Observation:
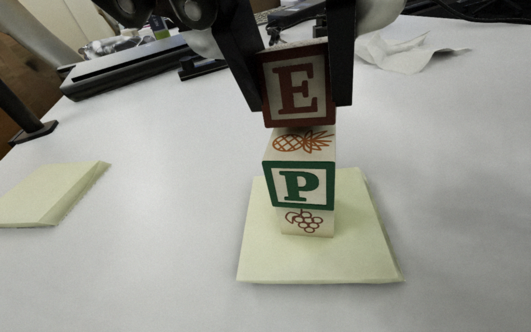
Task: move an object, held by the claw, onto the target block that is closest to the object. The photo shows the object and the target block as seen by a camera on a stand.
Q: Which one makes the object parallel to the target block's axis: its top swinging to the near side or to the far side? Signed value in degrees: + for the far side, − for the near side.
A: -9
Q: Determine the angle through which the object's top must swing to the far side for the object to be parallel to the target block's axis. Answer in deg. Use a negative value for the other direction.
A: -9
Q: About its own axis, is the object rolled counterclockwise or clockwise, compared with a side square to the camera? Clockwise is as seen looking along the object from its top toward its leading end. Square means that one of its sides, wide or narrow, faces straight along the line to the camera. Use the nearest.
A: clockwise
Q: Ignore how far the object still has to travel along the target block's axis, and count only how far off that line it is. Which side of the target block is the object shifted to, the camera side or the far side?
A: The far side, 13.1 mm.
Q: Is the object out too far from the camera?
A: Yes
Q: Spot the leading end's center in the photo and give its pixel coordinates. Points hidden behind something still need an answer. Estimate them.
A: [303, 114]
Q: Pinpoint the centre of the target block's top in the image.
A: [300, 140]
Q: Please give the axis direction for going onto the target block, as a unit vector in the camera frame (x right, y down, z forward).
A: [0.18, 0.75, 0.64]
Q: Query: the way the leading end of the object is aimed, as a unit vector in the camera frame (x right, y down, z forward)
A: [0.17, 0.84, 0.51]
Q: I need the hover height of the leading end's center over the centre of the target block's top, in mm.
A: 5.3
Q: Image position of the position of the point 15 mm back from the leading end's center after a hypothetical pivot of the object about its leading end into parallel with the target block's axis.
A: [301, 82]
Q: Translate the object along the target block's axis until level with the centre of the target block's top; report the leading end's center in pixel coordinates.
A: [304, 124]
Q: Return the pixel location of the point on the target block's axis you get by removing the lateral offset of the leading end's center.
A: [299, 130]
